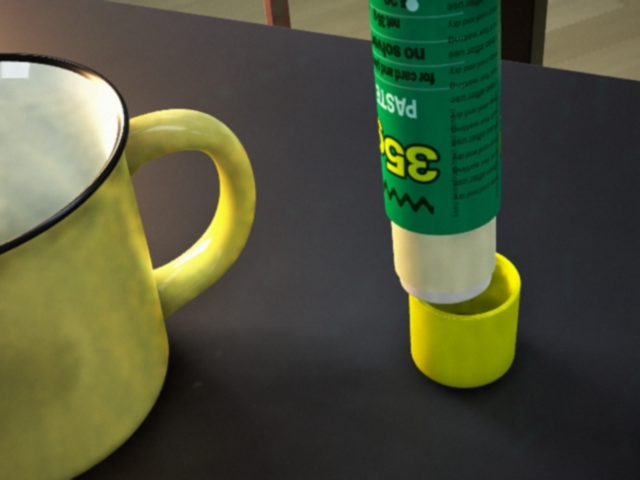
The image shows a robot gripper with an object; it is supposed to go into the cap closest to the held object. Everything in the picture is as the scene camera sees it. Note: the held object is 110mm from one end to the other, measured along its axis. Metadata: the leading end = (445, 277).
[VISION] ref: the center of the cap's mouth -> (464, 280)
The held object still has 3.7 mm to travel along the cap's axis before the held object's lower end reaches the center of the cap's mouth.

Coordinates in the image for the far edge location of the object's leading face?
(446, 252)
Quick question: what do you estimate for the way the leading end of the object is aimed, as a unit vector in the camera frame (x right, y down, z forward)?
[0.11, 0.83, 0.54]
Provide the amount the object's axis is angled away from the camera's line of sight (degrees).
54°
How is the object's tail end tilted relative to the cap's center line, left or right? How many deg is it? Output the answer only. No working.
Left, 2°
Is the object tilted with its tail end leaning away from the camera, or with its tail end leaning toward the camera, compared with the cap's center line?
Away
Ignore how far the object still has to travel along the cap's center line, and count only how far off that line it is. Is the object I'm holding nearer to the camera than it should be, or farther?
It's nearer than it should be.
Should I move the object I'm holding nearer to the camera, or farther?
I should move it farther.
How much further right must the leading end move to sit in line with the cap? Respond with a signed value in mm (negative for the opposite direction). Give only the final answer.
+5.1
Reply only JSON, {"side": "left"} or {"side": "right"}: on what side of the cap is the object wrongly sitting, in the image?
{"side": "left"}
